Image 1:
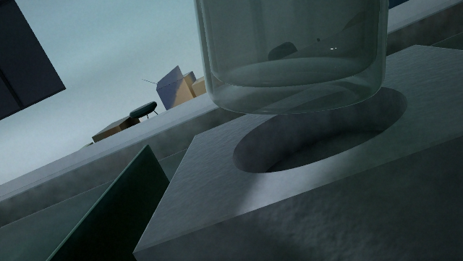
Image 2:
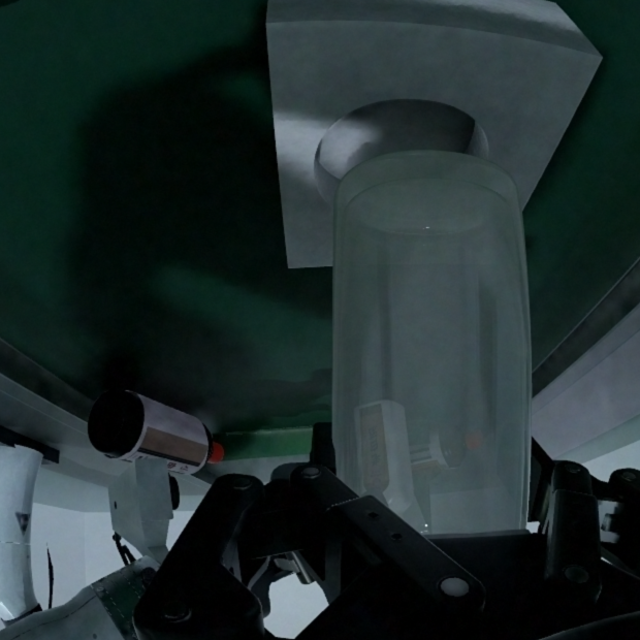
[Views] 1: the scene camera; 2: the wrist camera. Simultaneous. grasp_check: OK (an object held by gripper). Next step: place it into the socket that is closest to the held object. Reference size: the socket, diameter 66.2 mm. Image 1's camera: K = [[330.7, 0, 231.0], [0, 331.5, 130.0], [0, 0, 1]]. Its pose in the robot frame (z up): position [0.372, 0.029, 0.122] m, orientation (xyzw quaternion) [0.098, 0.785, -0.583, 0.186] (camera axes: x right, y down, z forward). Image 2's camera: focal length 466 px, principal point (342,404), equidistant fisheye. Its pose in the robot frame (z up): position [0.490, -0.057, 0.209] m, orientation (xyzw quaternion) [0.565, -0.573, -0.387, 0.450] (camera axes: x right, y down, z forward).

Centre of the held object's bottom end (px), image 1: (290,89)
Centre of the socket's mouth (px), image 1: (311,124)
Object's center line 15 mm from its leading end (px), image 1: (288,50)
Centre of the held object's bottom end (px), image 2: (425,191)
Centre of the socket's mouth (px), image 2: (402,167)
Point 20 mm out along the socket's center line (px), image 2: (410,206)
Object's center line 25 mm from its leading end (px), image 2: (428,256)
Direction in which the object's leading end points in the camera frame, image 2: [0.00, -1.00, -0.01]
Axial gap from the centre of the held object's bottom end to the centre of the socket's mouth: 14.4 mm
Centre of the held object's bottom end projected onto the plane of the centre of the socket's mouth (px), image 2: (418,164)
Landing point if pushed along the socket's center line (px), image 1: (303,122)

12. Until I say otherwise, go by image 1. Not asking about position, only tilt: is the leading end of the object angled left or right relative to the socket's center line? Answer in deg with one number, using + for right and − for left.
-17.9

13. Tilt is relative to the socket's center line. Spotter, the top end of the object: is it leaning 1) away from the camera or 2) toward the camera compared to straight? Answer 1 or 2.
2

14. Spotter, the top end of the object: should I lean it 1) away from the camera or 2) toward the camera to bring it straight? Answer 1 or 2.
1

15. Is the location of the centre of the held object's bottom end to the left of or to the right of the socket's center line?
Left

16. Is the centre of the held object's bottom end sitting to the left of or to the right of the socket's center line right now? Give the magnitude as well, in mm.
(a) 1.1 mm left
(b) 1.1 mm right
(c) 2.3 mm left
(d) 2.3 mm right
c

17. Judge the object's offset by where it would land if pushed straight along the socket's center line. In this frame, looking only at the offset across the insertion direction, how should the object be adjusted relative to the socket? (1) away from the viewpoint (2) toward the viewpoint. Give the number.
2

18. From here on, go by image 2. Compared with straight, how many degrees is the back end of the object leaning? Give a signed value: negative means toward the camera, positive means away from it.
+15.8°
